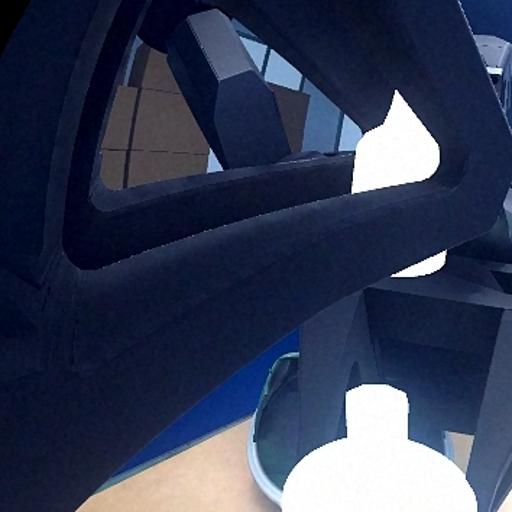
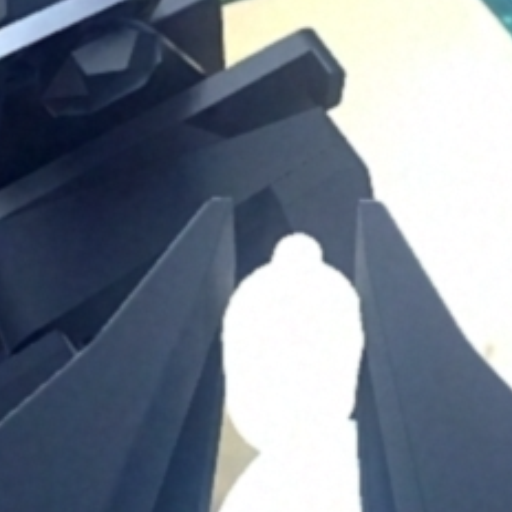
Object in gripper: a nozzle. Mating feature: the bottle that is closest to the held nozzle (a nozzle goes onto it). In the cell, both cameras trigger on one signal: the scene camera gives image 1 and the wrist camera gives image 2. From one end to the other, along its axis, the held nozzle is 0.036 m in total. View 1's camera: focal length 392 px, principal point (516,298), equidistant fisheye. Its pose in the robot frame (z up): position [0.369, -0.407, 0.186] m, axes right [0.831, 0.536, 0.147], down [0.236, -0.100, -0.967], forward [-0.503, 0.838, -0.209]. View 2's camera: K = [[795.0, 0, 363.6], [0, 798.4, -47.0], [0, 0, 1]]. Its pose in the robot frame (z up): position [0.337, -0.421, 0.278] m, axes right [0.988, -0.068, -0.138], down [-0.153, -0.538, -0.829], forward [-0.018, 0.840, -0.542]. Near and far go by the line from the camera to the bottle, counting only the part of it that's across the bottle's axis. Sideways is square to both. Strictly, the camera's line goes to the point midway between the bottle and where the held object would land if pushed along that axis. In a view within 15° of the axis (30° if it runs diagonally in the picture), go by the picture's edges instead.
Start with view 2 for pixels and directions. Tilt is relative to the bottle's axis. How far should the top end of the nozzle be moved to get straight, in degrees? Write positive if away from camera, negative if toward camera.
+13°
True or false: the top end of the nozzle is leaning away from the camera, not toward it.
False
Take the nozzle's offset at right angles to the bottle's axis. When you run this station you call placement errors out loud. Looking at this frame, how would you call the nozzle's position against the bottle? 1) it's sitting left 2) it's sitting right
2
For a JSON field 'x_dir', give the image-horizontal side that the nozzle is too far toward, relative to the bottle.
right
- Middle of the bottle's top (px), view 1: (376,398)
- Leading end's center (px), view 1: (396,255)
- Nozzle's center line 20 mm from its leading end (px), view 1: (409,137)
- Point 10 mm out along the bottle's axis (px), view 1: (377,351)
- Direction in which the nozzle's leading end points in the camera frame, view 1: [-0.20, 0.88, 0.44]
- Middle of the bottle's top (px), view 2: (306,489)
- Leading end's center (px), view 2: (291,382)
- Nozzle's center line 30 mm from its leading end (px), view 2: (289,275)
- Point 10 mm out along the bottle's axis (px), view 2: (293,456)
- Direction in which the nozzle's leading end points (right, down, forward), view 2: [-0.05, 0.74, 0.68]
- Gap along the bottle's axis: 28.7 mm
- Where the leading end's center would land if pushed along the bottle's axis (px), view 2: (327,486)
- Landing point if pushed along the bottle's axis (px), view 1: (387,405)
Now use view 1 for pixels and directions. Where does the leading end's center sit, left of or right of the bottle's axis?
Right
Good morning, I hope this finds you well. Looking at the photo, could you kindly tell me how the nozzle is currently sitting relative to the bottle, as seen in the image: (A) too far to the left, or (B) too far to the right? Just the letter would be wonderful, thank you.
B
